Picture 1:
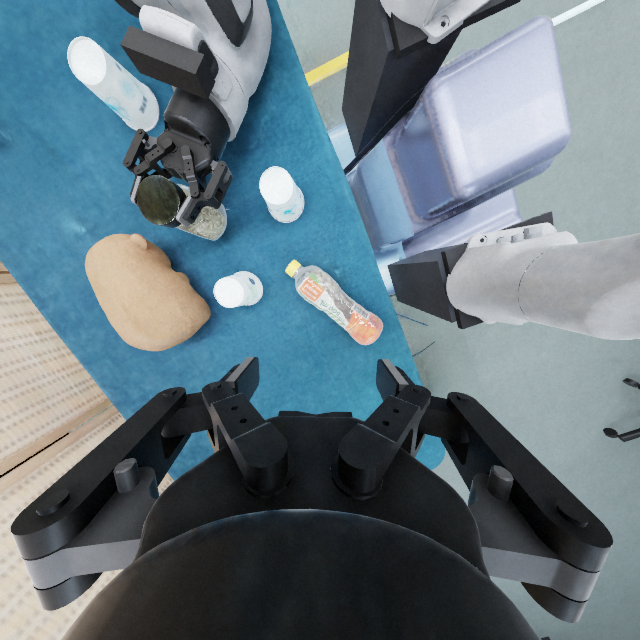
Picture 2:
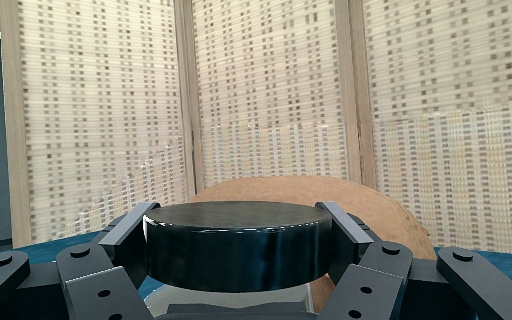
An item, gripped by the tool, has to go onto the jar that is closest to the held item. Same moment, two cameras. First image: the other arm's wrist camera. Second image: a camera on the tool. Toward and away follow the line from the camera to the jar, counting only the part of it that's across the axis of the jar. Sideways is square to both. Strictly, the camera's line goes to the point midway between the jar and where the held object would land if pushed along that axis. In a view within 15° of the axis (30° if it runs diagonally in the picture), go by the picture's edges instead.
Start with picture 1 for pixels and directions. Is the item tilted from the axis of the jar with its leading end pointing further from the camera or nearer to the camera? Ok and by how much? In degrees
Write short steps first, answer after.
Leading end at (167, 204)
10 mm back along its center line: (162, 202)
If it were straight, that would be at (162, 202)
The difference has a component of 0.7 px further from the camera
At about 0.75 px/mm, that's 0.7 / 0.75 = 0.9 mm
Its rear end leans asin(0.9 / 10) = 5° that way, so its leading end points nearer to the camera
Answer: 5 degrees nearer

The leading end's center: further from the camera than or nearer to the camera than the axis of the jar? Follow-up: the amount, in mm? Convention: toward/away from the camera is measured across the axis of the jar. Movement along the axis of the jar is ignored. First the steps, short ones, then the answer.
Picture 1: leading end at (167, 204), jar at (175, 206)
Picture 2: leading end at (238, 260), jar at (227, 290)
Let g be the gap along the axis, d the offset away from picture 1's camera, and s the offset downward in picture 1
s ≈ 2.9 mm
In picture 1 it looks 9.1 mm out along the axis: 0.58 g + 0.82 d = 9.1
In picture 2 it looks 9.6 mm out along the axis: 0.95 g - 0.03 d + 0.32 s = 9.6
Solving: g = 9.3 mm, d = 4.5 mm
Answer: 4.5 mm further
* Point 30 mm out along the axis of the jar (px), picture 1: (160, 199)
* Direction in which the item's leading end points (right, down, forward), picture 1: [0.09, -0.19, 0.98]
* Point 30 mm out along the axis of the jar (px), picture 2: (219, 203)
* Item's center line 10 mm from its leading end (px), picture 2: (238, 231)
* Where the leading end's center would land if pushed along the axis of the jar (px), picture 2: (240, 286)
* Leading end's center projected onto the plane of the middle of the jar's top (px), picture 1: (172, 206)

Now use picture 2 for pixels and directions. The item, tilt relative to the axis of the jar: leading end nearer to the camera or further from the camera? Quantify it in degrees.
1 degree further

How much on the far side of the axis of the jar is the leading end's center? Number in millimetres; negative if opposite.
+2.6

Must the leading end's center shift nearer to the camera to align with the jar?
Yes
